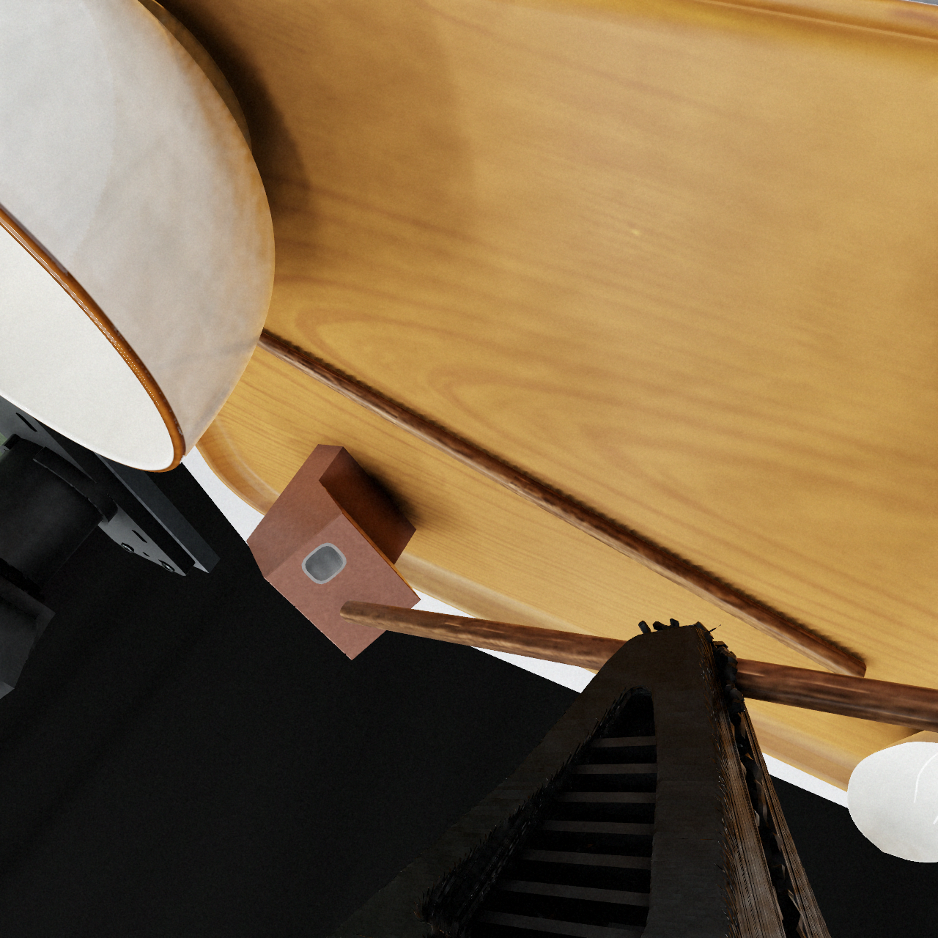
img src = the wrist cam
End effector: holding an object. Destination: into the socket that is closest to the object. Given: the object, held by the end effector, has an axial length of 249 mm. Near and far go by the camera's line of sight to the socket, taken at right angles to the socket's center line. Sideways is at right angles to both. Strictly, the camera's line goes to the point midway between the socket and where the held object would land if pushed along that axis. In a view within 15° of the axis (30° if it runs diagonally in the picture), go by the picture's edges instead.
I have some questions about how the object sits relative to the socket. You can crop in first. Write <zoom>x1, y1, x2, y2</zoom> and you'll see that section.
<zoom>230, 530, 430, 730</zoom>
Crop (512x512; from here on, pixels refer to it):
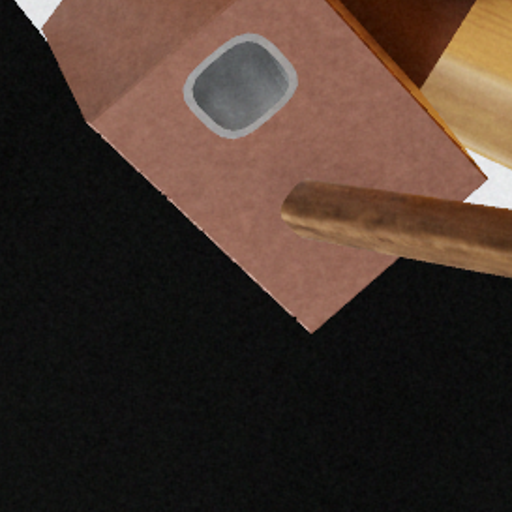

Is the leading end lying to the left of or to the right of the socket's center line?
Left

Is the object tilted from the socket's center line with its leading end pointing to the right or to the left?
Left

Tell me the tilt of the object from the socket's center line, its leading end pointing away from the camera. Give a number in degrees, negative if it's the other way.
17

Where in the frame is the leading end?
(303, 208)

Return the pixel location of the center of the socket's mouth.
(241, 86)

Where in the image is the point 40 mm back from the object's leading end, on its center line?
(491, 239)

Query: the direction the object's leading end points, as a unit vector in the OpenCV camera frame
[-0.59, 0.06, 0.80]

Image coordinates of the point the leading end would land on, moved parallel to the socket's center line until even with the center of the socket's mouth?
(226, 82)
